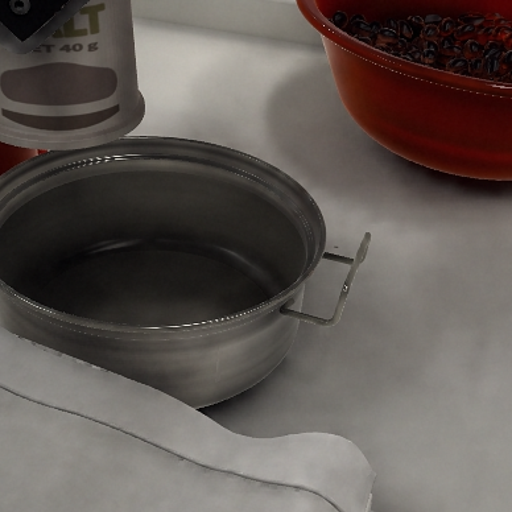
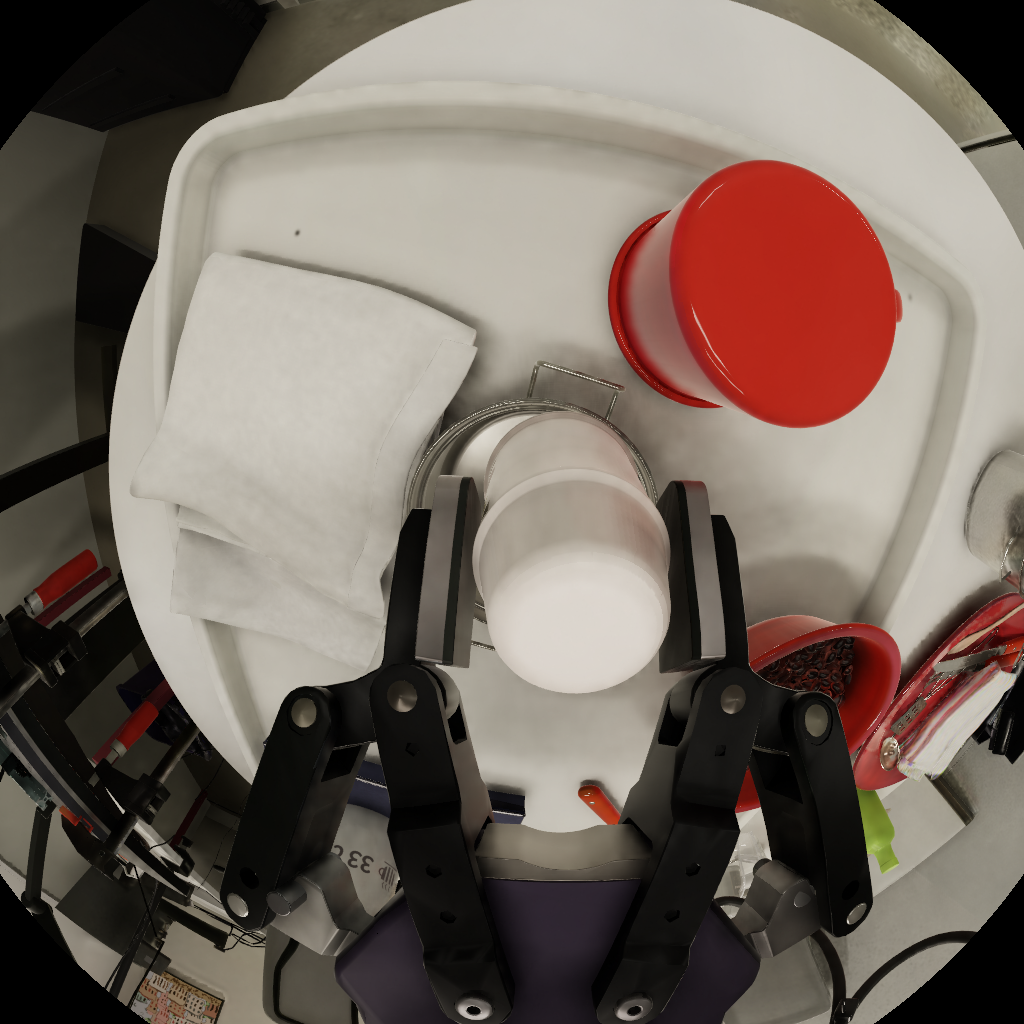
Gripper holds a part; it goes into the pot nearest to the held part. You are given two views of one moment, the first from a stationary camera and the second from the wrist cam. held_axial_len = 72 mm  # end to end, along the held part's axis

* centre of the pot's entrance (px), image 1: (154,219)
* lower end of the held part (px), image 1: (58,109)
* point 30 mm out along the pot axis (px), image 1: (154,126)
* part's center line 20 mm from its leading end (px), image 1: (54,41)
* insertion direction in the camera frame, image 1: [-0.14, 0.81, 0.57]
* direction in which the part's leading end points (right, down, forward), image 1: [-0.13, 0.81, 0.57]
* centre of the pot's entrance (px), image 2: (532,529)
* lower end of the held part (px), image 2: (561,487)
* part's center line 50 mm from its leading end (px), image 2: (573,568)
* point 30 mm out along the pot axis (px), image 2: (531,568)
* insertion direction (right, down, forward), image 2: [0.06, -0.37, 0.93]
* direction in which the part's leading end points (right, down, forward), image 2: [0.06, -0.36, 0.93]
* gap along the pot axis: 28.0 mm
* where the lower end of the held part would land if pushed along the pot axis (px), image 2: (557,462)
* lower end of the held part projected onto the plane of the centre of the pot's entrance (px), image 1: (64,196)

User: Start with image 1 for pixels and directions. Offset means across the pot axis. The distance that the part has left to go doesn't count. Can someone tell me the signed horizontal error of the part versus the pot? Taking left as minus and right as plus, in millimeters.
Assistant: -24.8 mm

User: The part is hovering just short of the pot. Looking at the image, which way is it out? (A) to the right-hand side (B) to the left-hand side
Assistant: B

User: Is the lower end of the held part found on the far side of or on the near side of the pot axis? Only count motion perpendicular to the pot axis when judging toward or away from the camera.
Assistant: far side

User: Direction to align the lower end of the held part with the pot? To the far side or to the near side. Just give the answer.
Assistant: near side

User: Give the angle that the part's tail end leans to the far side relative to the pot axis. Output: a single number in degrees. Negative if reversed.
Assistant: 0
